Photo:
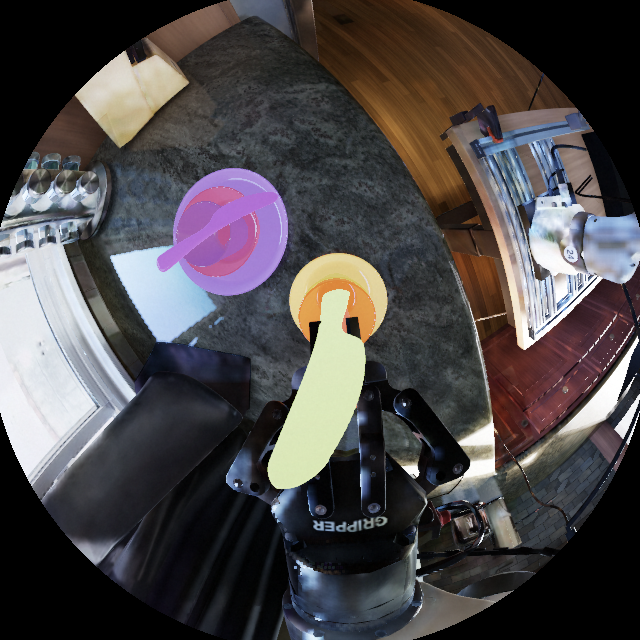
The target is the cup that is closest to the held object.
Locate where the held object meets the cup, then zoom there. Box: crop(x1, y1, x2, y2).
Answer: crop(270, 180, 510, 420)
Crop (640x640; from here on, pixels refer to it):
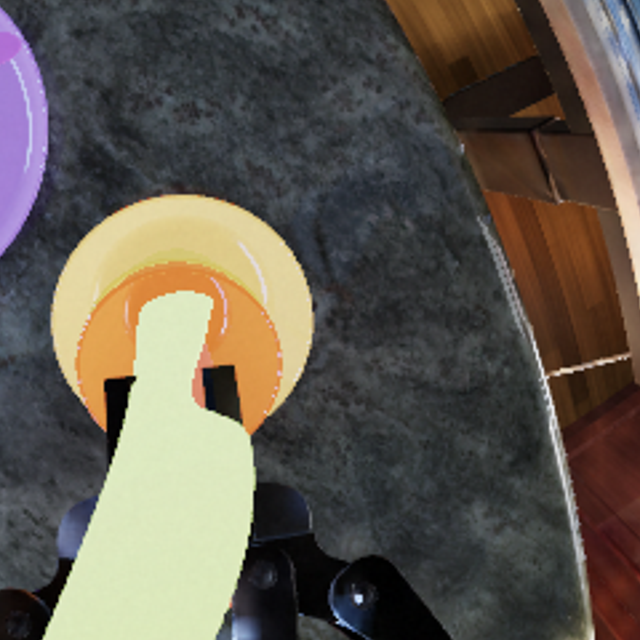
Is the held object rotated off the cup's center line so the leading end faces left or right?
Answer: Right
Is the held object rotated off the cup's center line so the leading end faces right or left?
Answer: Right
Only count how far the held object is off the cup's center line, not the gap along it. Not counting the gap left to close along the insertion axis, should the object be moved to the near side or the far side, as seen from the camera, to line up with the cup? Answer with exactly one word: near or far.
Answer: far
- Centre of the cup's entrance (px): (179, 370)
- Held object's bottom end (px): (179, 296)
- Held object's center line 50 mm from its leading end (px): (170, 340)
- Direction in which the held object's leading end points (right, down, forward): [0.11, -0.34, 0.93]
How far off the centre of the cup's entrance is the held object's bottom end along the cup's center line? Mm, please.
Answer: Can't tell exactly from this far: about 8 to 32 mm. A closer look would help.
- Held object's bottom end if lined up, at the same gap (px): (180, 382)
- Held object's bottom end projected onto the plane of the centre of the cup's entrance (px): (178, 288)
